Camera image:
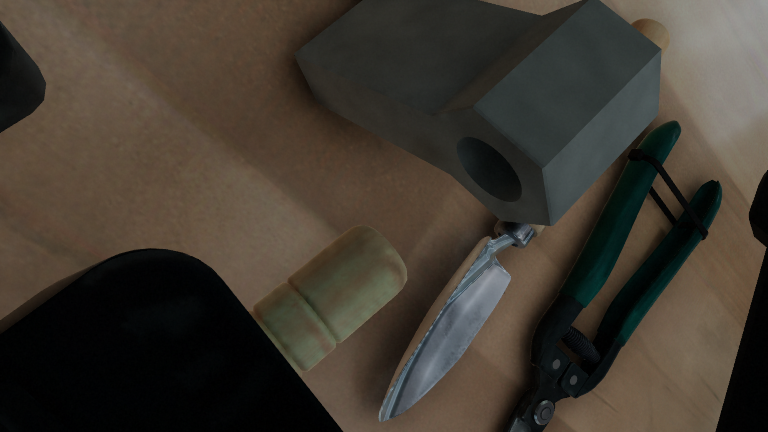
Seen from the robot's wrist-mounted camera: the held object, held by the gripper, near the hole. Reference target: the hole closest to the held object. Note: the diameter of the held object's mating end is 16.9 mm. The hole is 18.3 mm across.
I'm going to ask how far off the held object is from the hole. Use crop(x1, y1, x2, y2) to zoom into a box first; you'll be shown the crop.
crop(260, 40, 600, 380)
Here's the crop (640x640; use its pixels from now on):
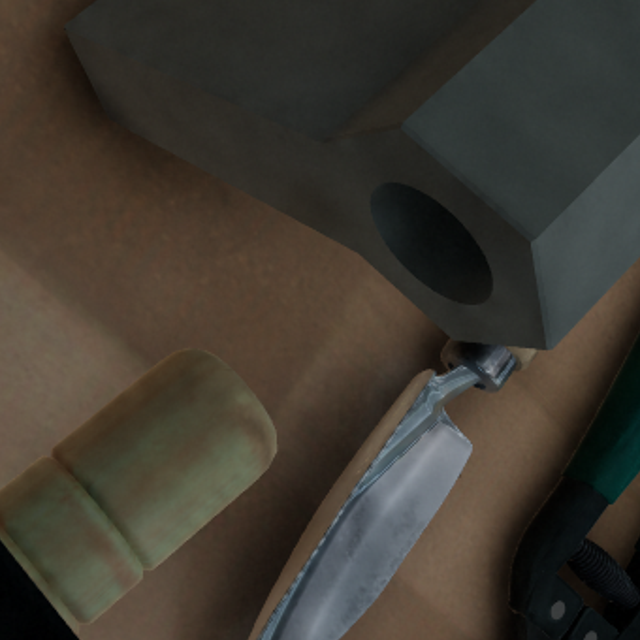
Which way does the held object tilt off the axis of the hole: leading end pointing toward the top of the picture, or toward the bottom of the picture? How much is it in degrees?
Down, 4°
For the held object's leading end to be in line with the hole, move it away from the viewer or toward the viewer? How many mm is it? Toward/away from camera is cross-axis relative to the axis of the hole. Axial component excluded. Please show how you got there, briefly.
Leading end at [241, 392], hole at [429, 244]
Gap along the axis ≈ 27.8 mm
Pushed straight in, it lands at [404, 236]
Its miss has a component of 12.0 px away from the viewer
Scale that way ≈ 3.78 px/mm
Offset = 12.0 / 3.78 = 3.2 mm
=> Toward, 3.2 mm
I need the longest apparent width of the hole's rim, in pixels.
158 px
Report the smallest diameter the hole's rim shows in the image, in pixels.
71 px
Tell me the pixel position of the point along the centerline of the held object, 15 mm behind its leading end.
[138, 478]
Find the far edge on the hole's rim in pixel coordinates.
[405, 267]
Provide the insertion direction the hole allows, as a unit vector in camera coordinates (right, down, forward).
[0.70, -0.66, 0.28]
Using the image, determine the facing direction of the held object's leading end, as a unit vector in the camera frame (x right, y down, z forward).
[0.75, -0.61, 0.27]
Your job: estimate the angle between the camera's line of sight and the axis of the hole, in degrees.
64°
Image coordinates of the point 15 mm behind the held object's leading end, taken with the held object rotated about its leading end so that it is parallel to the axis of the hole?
[144, 485]
